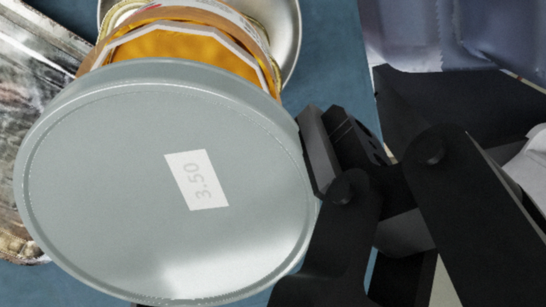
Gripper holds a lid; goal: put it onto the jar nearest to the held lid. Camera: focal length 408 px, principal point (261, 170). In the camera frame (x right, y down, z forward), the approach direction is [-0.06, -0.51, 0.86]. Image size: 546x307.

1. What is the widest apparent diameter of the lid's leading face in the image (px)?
287 px
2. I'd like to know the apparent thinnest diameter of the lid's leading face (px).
220 px
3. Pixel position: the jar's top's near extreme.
(201, 30)
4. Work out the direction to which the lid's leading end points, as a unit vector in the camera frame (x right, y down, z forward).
[-0.02, -0.59, 0.81]
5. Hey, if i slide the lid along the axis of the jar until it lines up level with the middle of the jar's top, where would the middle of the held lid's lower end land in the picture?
(190, 130)
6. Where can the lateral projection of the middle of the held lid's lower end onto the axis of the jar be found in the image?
(163, 185)
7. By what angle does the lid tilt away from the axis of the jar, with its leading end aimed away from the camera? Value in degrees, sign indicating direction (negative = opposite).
-6
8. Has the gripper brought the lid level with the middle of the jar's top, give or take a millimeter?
no
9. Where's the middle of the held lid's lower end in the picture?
(177, 190)
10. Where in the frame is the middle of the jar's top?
(179, 126)
